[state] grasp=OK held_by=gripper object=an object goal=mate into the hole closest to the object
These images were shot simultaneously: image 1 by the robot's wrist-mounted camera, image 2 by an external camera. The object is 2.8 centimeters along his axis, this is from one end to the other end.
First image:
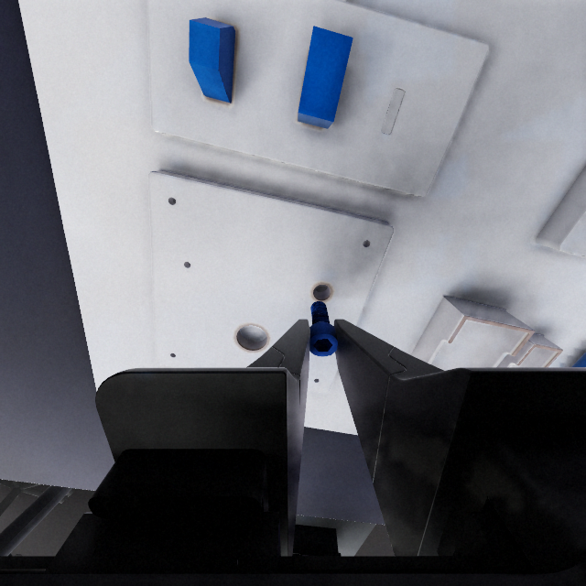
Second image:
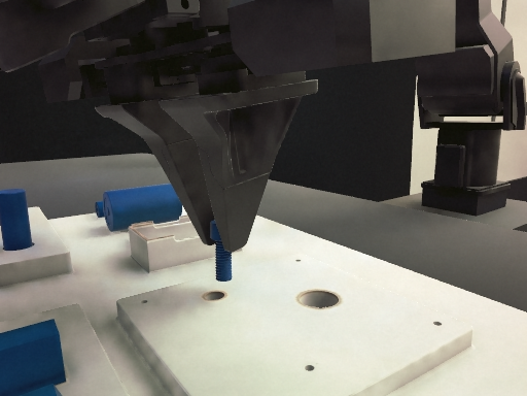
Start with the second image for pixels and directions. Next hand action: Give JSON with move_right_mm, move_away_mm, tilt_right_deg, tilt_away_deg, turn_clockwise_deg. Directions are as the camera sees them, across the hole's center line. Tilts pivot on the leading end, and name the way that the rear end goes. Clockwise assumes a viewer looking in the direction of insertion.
{"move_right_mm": -4.7, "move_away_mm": -1.2, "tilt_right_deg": -2, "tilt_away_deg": -2, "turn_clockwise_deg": 0}
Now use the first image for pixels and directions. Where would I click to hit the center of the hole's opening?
(321, 292)
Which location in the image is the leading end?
(318, 307)
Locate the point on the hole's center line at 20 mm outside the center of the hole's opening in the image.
(325, 313)
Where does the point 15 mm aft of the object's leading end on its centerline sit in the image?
(320, 325)
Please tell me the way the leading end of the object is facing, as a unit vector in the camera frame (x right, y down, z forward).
[0.02, -0.50, 0.87]
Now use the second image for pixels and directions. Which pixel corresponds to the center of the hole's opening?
(214, 295)
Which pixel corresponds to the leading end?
(223, 279)
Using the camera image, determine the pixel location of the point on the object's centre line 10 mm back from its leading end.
(223, 258)
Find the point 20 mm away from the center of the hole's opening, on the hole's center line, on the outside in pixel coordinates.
(212, 255)
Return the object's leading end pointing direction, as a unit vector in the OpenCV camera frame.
[-0.01, 0.99, 0.17]
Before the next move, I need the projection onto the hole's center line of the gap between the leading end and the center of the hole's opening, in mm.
7
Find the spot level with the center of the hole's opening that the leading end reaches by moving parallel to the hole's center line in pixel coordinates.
(224, 293)
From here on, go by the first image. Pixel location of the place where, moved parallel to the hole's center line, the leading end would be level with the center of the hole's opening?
(317, 300)
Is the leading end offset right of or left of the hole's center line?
Left
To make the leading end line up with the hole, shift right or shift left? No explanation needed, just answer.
Right
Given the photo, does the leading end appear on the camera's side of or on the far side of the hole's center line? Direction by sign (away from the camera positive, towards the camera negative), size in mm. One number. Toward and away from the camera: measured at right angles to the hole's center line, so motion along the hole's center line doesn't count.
4
